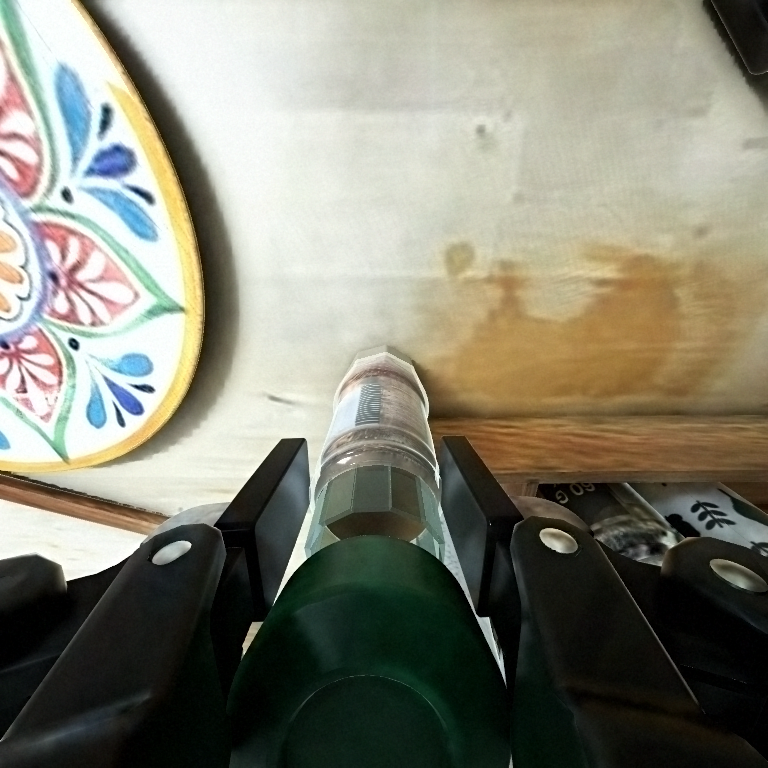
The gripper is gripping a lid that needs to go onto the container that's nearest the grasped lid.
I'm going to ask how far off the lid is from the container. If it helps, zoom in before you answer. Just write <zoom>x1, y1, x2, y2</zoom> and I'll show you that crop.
<zoom>210, 358, 620, 768</zoom>
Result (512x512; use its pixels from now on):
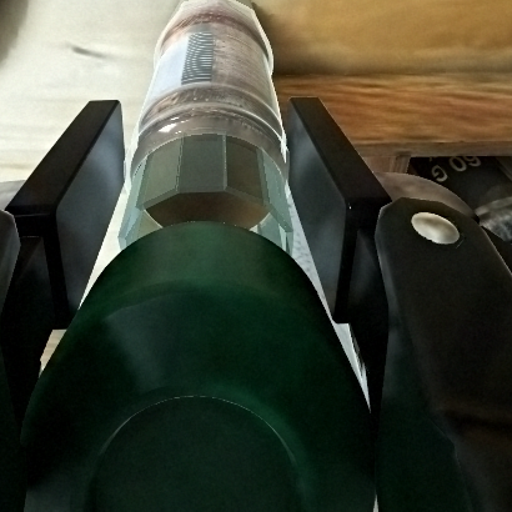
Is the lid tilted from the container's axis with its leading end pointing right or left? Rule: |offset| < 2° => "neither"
neither
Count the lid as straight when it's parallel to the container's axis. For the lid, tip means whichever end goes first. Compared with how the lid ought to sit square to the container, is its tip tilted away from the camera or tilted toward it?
Away from the camera
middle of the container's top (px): (206, 250)
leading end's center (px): (203, 349)
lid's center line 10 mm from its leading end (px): (200, 415)
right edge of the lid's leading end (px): (331, 352)
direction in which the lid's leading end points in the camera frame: [0.00, 0.02, 1.00]
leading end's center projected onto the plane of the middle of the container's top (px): (206, 250)
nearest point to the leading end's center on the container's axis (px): (204, 349)
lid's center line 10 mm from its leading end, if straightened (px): (200, 441)
